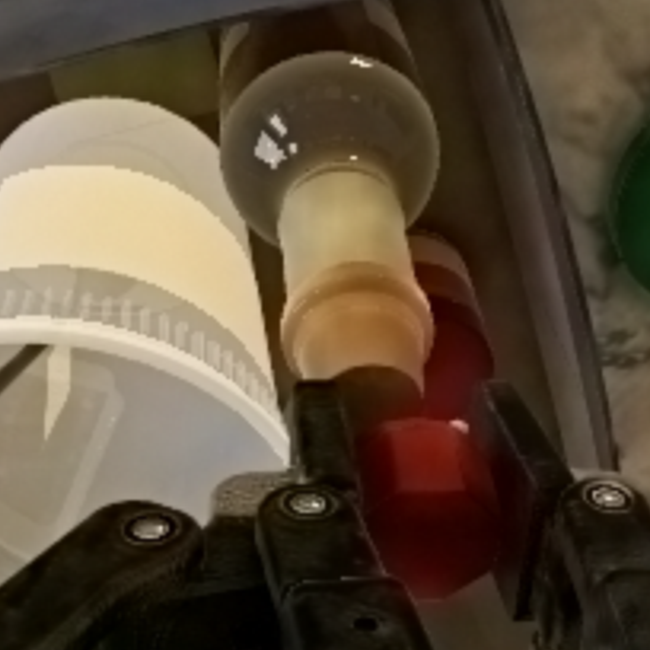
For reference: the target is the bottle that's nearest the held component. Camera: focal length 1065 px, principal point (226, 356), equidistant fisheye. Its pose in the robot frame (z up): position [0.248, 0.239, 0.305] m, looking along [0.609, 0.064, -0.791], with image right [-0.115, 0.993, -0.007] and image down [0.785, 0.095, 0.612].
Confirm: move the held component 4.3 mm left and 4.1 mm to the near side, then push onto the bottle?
Yes. It's already straight, so go ahead.
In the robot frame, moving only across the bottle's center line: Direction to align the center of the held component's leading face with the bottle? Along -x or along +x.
-x
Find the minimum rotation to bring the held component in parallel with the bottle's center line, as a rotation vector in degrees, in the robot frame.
[0, 1, 0]
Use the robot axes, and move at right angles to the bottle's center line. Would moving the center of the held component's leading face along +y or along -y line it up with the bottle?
-y
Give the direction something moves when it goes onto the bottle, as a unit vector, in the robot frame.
[0.00, 0.00, -1.00]
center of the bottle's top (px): (368, 408)
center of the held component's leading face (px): (408, 478)
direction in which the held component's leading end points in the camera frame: [0.00, -0.60, 0.80]
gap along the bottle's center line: 12.5 mm
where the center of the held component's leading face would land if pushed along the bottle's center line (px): (398, 423)
